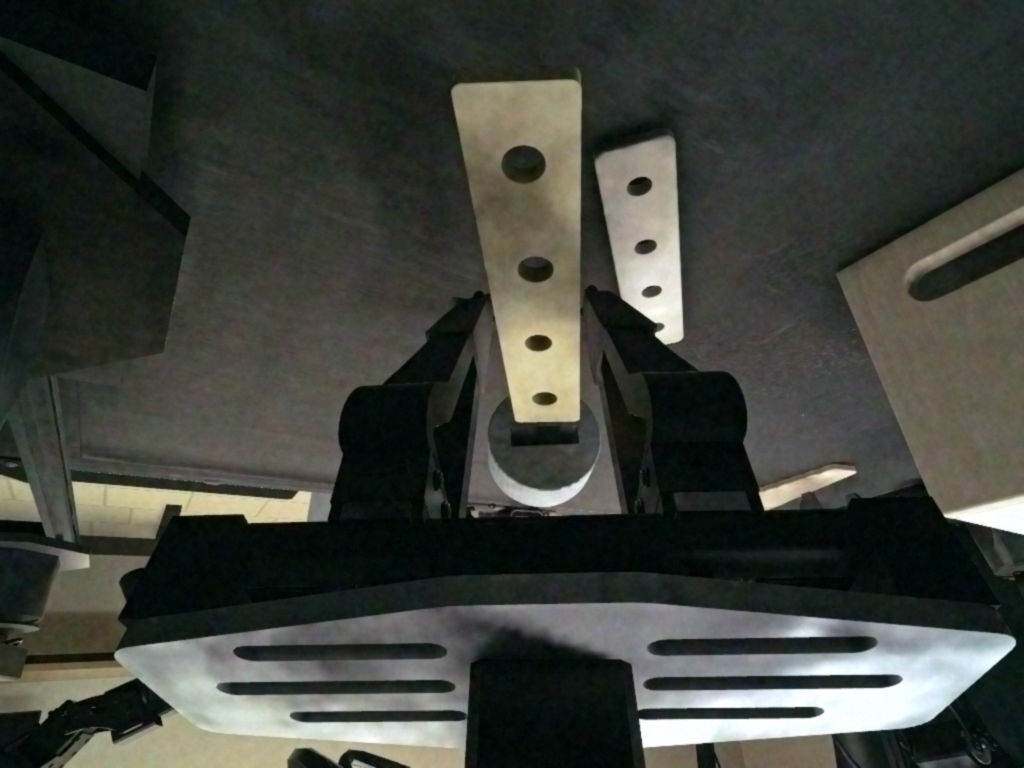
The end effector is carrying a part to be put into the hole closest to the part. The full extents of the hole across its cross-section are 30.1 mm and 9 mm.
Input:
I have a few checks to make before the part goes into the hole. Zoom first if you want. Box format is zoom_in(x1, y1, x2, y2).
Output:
zoom_in(410, 240, 660, 490)
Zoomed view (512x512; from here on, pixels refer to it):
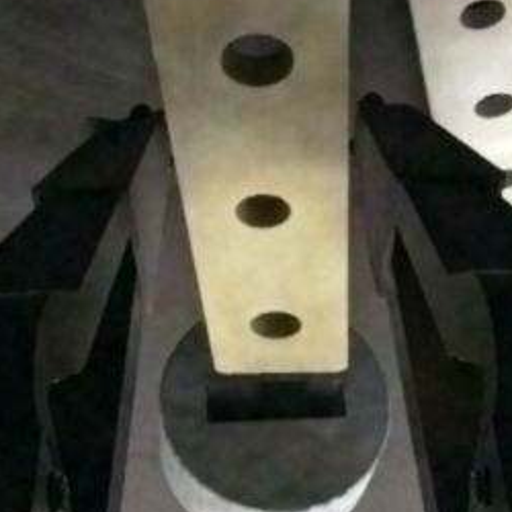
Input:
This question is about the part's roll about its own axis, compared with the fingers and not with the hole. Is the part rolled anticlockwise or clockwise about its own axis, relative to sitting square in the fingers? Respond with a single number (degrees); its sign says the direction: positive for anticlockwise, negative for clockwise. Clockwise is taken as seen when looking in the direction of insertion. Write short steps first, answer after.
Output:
Across its leading end, its midline runs from (218, 362) to (345, 358)
Square in the fingers, that would run from (218, 364) to (345, 356)
So it's rolled about 2° clockwise
So: -2
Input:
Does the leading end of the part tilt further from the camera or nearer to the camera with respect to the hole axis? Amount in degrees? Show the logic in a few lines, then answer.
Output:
Leading end at (282, 360)
50 mm back along its center line: (270, 217)
If it were straight, that would be at (308, 240)
The difference has a component of 16.1 px further from the camera
At about 4.94 px/mm, that's 16.1 / 4.94 = 3.3 mm
Its tail end leans asin(3.3 / 50) = 4° that way, so its leading end points nearer to the camera
So: nearer, 4°
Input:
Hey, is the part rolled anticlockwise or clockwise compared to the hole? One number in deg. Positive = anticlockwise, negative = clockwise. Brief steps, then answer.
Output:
Across its leading end, its midline runs from (218, 362) to (345, 358)
Matched to the hole, that would run from (218, 366) to (345, 354)
So it's rolled about 4° clockwise
So: -4
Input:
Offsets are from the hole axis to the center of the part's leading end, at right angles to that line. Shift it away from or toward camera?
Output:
Toward
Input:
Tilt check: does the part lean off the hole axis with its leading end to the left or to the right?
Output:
right
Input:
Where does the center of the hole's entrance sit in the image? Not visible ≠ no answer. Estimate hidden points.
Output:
(275, 400)
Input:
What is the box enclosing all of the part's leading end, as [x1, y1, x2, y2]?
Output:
[218, 345, 346, 375]
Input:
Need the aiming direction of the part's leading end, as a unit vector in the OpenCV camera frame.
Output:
[0.09, 0.55, 0.83]
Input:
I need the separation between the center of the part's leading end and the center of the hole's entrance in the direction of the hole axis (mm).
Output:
12.3 mm
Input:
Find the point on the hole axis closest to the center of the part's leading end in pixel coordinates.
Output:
(280, 377)
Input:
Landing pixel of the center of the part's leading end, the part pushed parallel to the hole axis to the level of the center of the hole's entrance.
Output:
(276, 383)
